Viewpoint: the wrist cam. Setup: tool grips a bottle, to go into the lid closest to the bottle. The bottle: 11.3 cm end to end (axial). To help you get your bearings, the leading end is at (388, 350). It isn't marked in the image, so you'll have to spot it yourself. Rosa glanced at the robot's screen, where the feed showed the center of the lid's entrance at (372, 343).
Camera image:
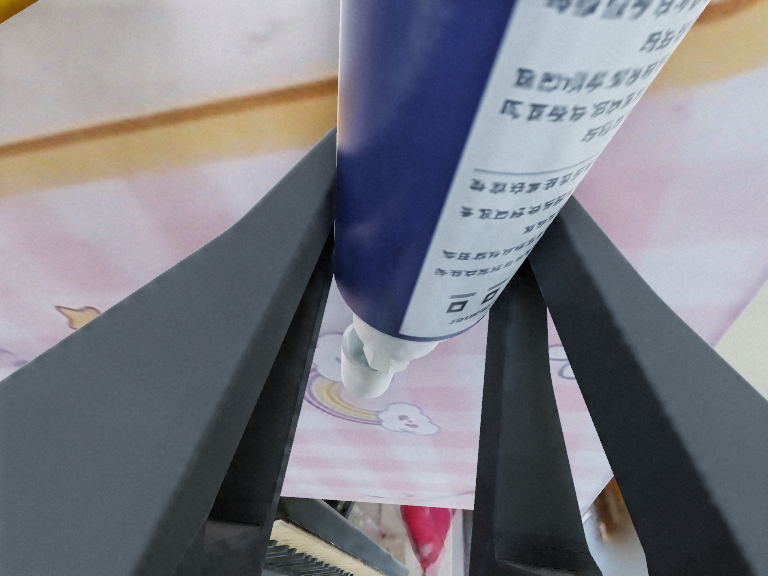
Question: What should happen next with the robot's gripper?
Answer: Tilt the bottle's back end 7° away from the camera, pivoting on its leading end. Move the bottle 4.9 mm left and 5.1 mm away from the camera. Then guide it straight in.
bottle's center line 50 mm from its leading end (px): (423, 244)
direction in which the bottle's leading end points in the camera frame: [-0.12, 0.51, 0.85]
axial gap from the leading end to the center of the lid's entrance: 6.5 mm
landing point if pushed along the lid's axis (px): (385, 361)
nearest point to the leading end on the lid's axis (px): (374, 332)
